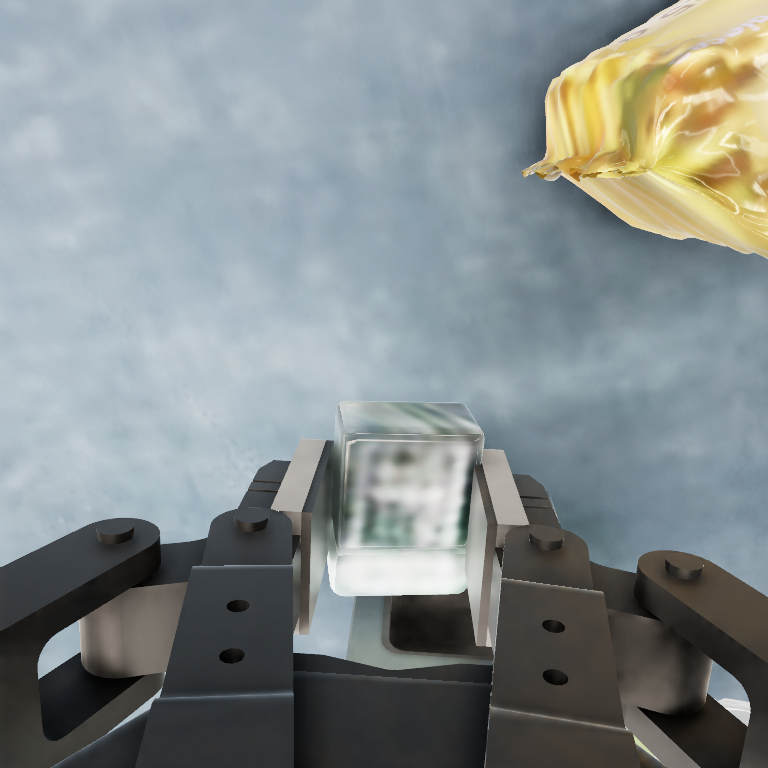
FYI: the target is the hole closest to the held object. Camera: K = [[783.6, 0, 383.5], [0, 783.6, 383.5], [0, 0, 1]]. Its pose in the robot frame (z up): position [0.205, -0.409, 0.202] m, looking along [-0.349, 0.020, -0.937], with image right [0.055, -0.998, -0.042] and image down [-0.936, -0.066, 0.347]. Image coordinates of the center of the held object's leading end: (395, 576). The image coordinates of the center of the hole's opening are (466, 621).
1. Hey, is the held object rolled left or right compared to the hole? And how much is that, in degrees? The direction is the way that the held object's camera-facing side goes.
right, 10°
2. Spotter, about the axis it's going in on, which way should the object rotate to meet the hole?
Clockwise
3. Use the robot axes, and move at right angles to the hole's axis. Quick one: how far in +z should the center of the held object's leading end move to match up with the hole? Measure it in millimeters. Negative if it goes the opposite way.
-2
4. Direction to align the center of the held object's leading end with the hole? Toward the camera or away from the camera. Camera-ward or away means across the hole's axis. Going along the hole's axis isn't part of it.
away
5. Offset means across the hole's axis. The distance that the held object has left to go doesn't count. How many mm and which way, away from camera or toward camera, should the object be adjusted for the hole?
3 mm away from the camera.
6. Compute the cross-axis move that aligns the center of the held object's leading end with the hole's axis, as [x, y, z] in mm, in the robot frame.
[0.1, -15.7, -1.9]
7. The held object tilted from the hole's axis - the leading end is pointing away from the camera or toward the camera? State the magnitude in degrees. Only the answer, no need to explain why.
0°
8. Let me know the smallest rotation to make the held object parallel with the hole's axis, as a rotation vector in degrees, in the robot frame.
[0, 0, 1]
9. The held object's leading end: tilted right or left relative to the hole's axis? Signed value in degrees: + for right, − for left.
-1
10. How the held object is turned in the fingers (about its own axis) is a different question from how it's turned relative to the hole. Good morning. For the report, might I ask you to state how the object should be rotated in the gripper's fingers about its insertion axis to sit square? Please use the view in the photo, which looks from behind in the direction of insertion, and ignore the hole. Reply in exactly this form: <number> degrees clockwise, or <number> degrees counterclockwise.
10 degrees clockwise
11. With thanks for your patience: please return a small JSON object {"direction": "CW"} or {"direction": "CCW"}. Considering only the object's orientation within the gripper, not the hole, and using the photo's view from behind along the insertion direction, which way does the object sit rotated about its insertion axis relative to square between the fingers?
{"direction": "CCW"}
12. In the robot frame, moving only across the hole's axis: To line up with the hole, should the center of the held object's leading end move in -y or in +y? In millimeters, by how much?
-y, 16 mm
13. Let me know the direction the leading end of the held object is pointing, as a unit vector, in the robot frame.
[-1.00, 0.01, 0.01]
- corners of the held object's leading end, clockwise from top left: (326, 555), (451, 554), (468, 598), (332, 601)
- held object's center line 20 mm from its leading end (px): (402, 489)
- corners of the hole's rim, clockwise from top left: (391, 586), (535, 596), (550, 661), (388, 649)
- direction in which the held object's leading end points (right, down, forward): [-0.07, 0.94, 0.34]
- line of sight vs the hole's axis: 53°
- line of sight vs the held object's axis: 56°
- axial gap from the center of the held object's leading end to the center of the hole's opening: 11 mm
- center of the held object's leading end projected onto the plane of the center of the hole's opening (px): (392, 622)
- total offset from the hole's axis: 16 mm
